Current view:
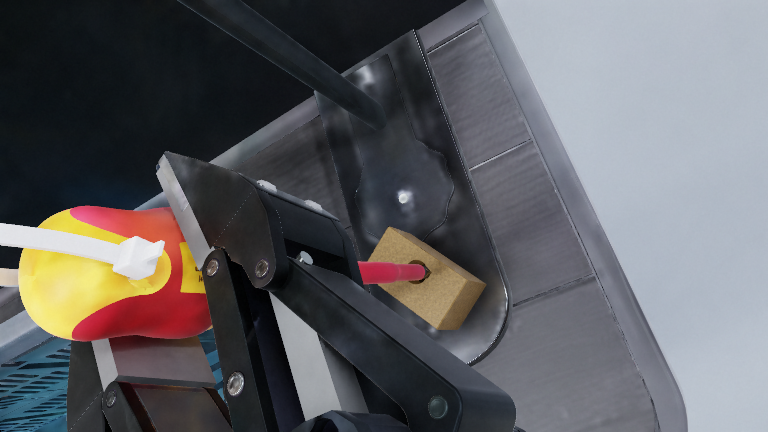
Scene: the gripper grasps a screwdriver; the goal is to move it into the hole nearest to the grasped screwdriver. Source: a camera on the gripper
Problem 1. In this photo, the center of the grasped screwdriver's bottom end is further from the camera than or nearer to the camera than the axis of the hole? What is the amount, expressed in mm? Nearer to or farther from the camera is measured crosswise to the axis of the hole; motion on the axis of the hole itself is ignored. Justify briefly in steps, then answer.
Leading end at (430, 272), hole at (416, 272)
Gap along the axis ≈ 0.5 mm
Pushed straight in, it lands at (430, 272)
Its miss has a component of 14.7 px nearer to the camera
Scale that way ≈ 1.81 px/mm
Offset = 14.7 / 1.81 = 8.1 mm
Final answer: Nearer, 8.1 mm
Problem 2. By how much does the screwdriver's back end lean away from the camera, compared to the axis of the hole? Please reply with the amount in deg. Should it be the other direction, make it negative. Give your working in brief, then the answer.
If it were straight, the screwdriver would be seen about 23° from end-on
It's seen about 22° from end-on
Its back end leans 23 - 22 = 1° nearer to the camera, so its leading end points further from the camera
Final answer: -1
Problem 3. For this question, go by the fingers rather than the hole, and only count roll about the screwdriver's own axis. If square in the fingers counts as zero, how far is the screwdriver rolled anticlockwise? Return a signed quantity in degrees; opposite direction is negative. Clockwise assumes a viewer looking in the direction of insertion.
5
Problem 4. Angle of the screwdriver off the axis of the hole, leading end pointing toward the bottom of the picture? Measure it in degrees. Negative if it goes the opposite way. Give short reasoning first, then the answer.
Leading end at (430, 272)
50 mm back along its center line: (387, 273)
If it were straight, that would be at (387, 262)
The difference has a component of 10.5 px toward the bottom of the picture
At about 2.33 px/mm, that's 10.5 / 2.33 = 4.5 mm
Its back end leans asin(4.5 / 50) = 5° that way, so its leading end points toward the top of the picture
Final answer: -5
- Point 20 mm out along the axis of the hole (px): (399, 268)
